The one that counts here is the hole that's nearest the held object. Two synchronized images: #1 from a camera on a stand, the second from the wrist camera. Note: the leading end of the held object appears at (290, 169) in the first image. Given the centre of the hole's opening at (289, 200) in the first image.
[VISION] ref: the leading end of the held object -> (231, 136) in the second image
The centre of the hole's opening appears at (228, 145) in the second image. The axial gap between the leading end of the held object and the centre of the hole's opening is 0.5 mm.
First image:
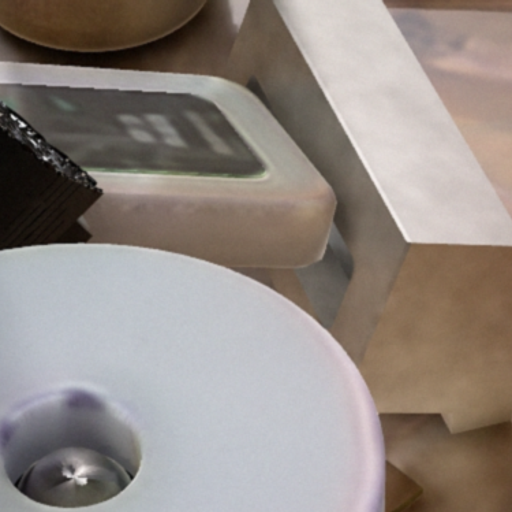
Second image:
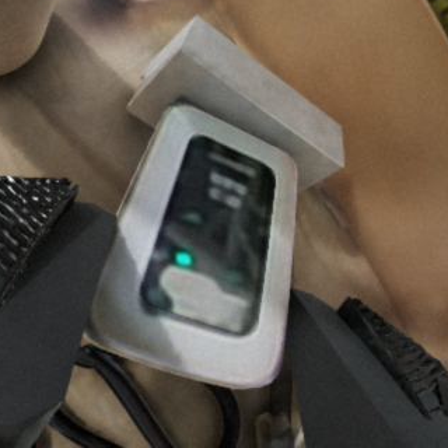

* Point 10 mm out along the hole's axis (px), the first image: (245, 198)
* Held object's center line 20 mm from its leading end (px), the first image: (202, 165)
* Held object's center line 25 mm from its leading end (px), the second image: (220, 182)
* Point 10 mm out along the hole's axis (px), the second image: (224, 162)
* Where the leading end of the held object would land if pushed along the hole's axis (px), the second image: (231, 135)
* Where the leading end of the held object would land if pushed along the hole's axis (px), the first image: (292, 169)
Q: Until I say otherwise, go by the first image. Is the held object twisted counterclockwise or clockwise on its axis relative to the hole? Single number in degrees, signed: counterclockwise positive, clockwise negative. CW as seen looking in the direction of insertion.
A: +11
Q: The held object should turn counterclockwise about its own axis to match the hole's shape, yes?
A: No
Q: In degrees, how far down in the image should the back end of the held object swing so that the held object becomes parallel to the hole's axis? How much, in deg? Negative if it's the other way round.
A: 0
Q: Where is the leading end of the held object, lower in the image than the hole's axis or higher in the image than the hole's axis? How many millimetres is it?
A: 6.3 mm higher
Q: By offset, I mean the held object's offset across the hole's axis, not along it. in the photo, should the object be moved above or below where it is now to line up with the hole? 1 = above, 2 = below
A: 2
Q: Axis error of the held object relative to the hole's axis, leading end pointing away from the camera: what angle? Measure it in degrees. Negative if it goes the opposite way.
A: 0
